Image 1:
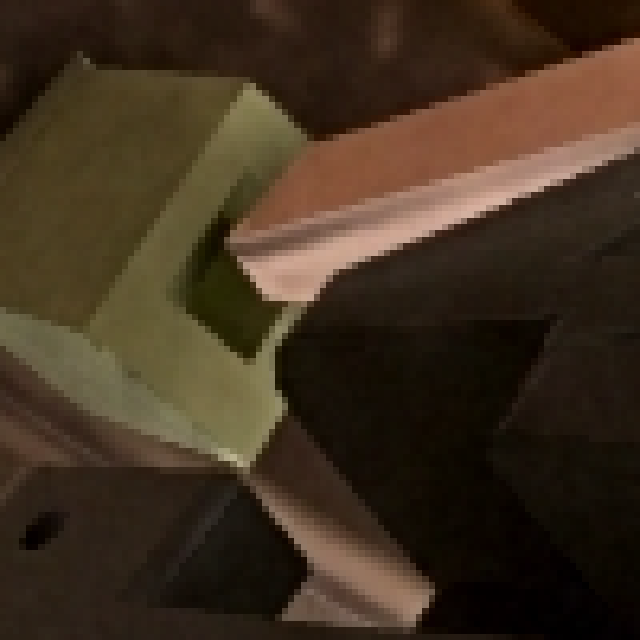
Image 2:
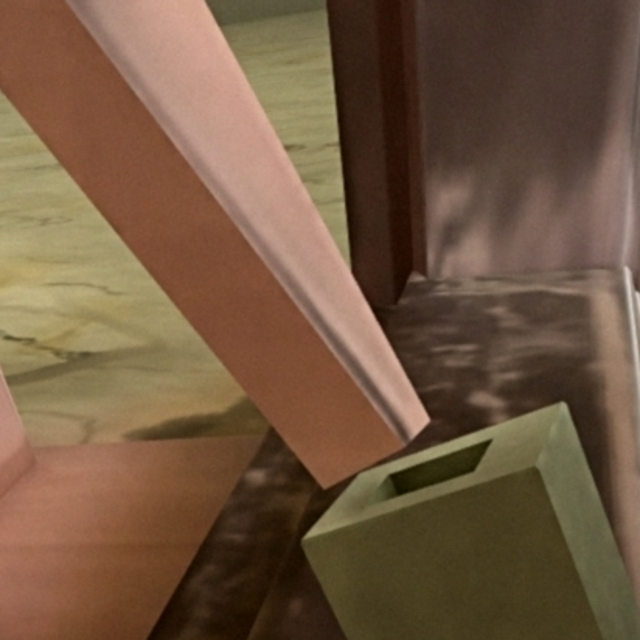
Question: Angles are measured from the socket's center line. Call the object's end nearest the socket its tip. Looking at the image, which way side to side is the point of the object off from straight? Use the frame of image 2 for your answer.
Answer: Right
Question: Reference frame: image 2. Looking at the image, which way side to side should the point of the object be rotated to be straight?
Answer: Left
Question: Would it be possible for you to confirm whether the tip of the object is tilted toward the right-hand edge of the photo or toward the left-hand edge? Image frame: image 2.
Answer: It is tilted toward the right-hand edge.
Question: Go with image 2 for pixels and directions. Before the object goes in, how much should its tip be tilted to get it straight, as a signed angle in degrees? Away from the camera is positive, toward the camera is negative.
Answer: +3°
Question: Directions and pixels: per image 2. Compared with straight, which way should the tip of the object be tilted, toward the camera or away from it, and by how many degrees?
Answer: Away from the camera, 3°
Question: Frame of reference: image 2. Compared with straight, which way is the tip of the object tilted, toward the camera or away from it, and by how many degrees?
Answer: Toward the camera, 3°
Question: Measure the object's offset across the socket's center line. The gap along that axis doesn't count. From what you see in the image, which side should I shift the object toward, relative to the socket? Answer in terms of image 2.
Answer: The right
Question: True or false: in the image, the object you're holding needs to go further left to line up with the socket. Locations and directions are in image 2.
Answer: False
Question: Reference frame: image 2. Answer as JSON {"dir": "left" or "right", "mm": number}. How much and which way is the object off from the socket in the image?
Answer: {"dir": "left", "mm": 6}
